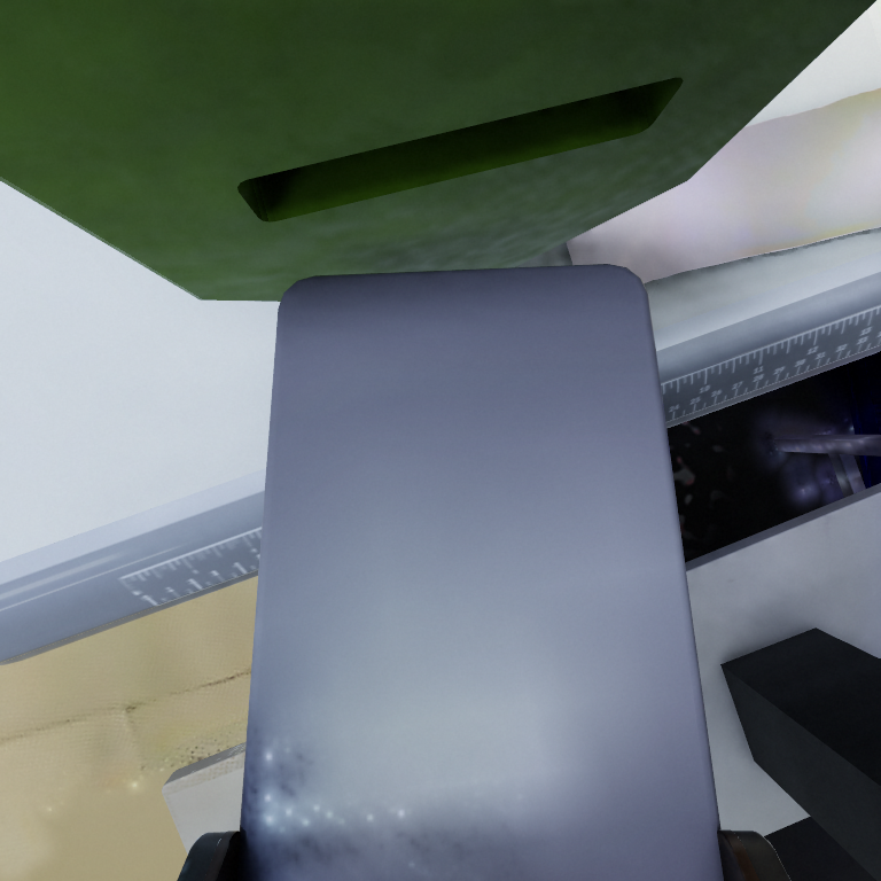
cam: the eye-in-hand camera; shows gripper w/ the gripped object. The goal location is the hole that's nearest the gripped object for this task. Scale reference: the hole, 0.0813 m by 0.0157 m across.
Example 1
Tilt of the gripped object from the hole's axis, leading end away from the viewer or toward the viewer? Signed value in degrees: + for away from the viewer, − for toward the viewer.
17
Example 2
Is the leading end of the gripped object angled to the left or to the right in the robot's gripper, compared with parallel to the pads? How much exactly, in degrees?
Right, 1°
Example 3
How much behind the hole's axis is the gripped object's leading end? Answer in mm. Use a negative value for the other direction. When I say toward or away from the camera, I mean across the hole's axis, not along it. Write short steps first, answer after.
Leading end at (459, 282), hole at (460, 154)
Gap along the axis ≈ 17.9 mm
Pushed straight in, it lands at (439, 204)
Its miss has a component of 40.2 px away from the viewer
Scale that way ≈ 2.4 px/mm
Offset = 40.2 / 2.4 = 16.8 mm
Final answer: 16.8
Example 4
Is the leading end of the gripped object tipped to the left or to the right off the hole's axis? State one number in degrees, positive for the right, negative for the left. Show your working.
Leading end at (459, 282)
50 mm back along its center line: (465, 503)
If it were straight, that would be at (513, 495)
The difference has a component of 43.3 px to the left
At about 4.65 px/mm, that's 43.3 / 4.65 = 9.3 mm
Its back end leans asin(9.3 / 50) = 11° that way, so its leading end points to the right
Final answer: 11
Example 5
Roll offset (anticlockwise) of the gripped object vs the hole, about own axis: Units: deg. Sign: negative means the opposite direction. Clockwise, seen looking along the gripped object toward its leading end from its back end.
3
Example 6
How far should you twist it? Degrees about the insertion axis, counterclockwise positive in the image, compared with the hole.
-3
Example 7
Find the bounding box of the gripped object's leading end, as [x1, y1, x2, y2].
[293, 258, 629, 303]
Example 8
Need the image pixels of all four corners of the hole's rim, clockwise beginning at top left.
(231, 183), (689, 74), (647, 131), (263, 224)
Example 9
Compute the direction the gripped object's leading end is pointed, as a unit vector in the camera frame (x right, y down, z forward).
[-0.02, -0.97, 0.24]
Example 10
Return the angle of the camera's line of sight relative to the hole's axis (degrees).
62°
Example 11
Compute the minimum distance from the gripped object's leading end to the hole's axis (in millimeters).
18.0 mm
